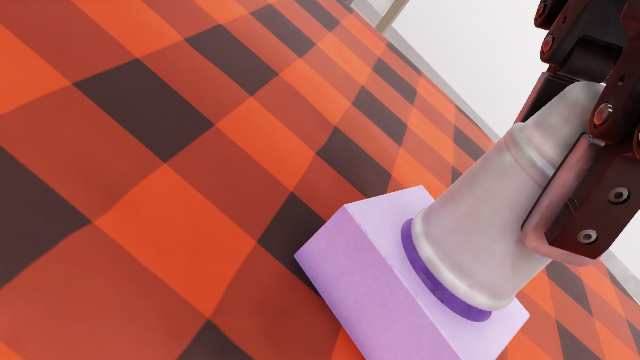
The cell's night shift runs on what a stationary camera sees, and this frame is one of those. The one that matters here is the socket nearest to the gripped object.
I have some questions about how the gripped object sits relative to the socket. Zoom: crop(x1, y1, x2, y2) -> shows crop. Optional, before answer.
crop(340, 90, 610, 360)
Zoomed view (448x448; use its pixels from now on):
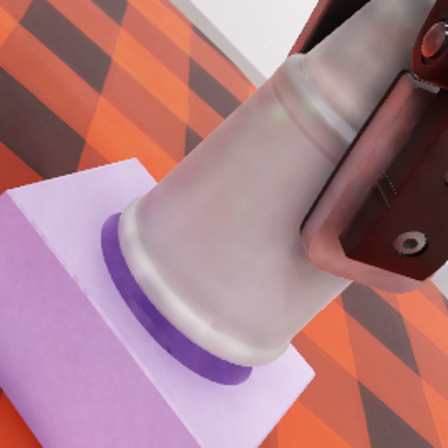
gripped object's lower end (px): [198, 281]
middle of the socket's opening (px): [178, 293]
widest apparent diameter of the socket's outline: 213 px
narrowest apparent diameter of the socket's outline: 87 px
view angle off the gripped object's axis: 62.3°
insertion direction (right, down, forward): [-0.59, 0.64, 0.48]
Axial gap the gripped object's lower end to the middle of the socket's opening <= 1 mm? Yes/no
no
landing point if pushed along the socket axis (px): [179, 296]
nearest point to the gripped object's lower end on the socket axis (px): [196, 278]
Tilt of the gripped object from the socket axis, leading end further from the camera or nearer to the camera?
further
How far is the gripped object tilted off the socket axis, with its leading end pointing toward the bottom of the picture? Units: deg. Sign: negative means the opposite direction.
3.9
